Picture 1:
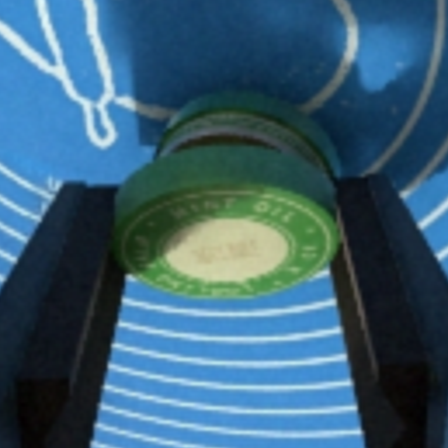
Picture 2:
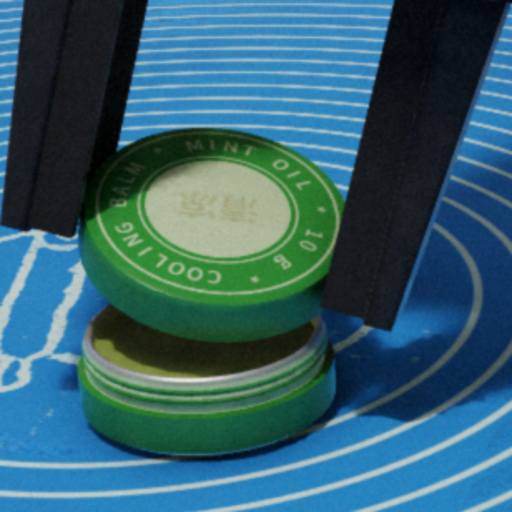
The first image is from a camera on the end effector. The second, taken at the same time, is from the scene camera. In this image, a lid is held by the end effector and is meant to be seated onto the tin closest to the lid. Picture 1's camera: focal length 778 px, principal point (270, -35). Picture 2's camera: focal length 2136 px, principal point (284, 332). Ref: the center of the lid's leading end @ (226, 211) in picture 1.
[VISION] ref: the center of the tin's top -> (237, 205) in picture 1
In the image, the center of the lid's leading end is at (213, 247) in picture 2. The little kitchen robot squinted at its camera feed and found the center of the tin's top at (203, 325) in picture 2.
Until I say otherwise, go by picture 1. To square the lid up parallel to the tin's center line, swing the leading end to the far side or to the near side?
Far side
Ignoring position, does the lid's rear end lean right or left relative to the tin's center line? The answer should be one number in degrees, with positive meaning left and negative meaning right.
-17
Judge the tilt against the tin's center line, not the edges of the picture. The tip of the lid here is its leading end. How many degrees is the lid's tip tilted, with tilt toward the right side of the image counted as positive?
-17°
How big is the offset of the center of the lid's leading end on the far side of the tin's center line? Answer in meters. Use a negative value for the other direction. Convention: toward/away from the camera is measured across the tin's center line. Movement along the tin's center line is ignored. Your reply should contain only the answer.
-0.0081
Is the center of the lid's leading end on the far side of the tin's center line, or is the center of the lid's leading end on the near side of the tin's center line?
Near side
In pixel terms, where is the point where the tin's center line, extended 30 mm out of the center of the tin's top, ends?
(201, 314)
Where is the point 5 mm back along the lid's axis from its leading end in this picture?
(226, 233)
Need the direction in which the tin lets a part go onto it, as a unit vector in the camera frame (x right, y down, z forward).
[0.19, -0.42, 0.89]
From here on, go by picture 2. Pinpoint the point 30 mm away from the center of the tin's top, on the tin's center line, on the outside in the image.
(191, 160)
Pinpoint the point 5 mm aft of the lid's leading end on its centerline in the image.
(216, 225)
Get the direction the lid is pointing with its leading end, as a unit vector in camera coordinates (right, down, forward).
[-0.12, 0.71, 0.69]
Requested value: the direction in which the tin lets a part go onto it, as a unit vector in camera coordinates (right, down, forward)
[0.05, 0.90, 0.43]
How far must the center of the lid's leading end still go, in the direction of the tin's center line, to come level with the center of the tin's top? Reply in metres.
0.0110 m
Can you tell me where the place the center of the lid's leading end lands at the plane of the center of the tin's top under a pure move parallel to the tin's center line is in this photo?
(217, 305)
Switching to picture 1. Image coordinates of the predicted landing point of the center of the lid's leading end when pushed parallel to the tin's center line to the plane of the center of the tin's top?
(238, 176)
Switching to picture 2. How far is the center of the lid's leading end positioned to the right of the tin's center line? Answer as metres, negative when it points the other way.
0.0026
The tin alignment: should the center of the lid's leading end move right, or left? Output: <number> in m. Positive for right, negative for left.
-0.0026
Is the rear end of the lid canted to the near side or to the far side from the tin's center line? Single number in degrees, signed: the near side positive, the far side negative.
19
